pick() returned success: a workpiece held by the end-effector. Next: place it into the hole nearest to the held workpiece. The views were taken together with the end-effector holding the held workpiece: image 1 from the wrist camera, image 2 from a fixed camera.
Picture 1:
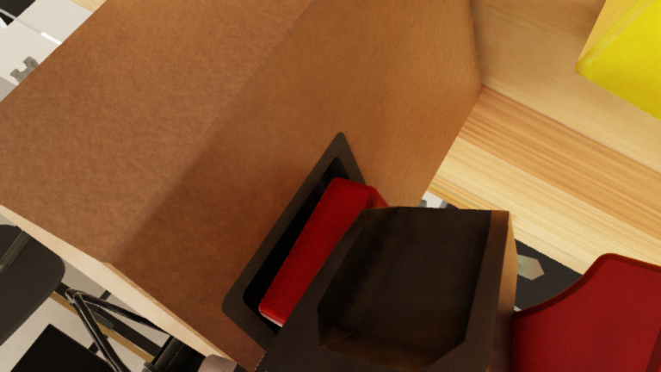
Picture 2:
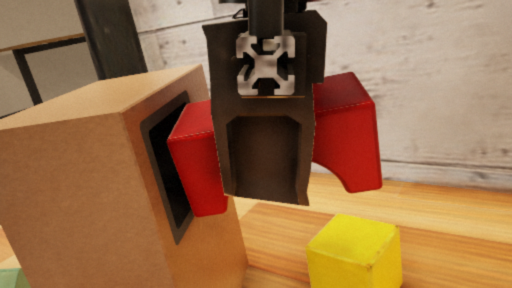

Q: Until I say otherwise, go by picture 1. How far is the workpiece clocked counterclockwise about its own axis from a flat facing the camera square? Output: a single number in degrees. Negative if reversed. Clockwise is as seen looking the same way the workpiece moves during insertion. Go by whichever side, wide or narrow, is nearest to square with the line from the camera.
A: -11
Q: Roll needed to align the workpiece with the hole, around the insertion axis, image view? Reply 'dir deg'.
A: cw 7
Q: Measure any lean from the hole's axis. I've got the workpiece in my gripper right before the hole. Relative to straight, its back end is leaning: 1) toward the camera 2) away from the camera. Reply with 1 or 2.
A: 1
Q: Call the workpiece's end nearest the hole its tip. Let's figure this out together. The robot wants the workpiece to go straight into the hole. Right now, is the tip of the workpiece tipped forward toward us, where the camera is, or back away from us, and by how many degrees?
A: Back away from us, 6 degrees.
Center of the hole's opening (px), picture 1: [320, 264]
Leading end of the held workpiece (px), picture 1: [329, 269]
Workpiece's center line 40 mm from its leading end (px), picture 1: [514, 349]
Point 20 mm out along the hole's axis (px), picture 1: [403, 299]
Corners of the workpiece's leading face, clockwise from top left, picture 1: [331, 172], [387, 239], [326, 355], [252, 309]
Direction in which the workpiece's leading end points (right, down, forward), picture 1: [-0.76, -0.23, 0.61]
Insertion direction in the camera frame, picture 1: [-0.81, -0.26, 0.53]
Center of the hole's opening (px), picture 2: [182, 161]
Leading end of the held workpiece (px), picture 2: [189, 158]
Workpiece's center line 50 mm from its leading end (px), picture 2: [334, 131]
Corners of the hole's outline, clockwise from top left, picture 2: [147, 131], [186, 100], [207, 182], [177, 231]
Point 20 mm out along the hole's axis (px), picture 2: [237, 154]
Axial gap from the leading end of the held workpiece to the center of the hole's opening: 2.7 mm
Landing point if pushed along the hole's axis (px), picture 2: [182, 159]
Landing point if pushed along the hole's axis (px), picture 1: [319, 265]
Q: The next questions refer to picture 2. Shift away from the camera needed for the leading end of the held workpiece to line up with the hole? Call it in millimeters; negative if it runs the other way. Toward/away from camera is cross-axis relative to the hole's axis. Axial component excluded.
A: -0.1
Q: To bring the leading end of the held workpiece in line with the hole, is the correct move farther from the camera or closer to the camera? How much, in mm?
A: Closer, 0.1 mm
